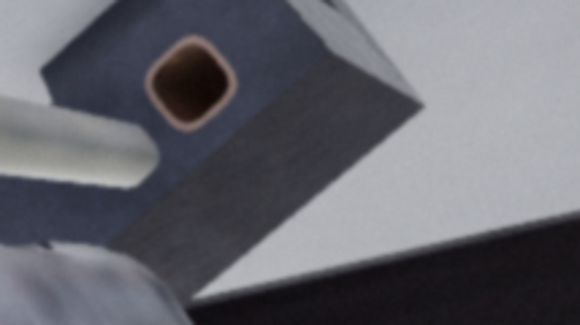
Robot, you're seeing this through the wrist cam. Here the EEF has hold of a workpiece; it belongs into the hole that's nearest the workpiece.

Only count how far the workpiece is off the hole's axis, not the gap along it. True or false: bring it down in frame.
False
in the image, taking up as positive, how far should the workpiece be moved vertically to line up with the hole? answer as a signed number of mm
+9.0 mm
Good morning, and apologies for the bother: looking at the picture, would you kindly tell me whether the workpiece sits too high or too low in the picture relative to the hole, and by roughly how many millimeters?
Too low, by 9.0 mm
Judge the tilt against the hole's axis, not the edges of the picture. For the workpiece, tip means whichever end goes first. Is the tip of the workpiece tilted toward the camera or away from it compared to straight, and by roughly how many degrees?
Toward the camera, 3°
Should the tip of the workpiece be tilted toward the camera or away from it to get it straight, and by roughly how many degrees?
Away from the camera, 3°
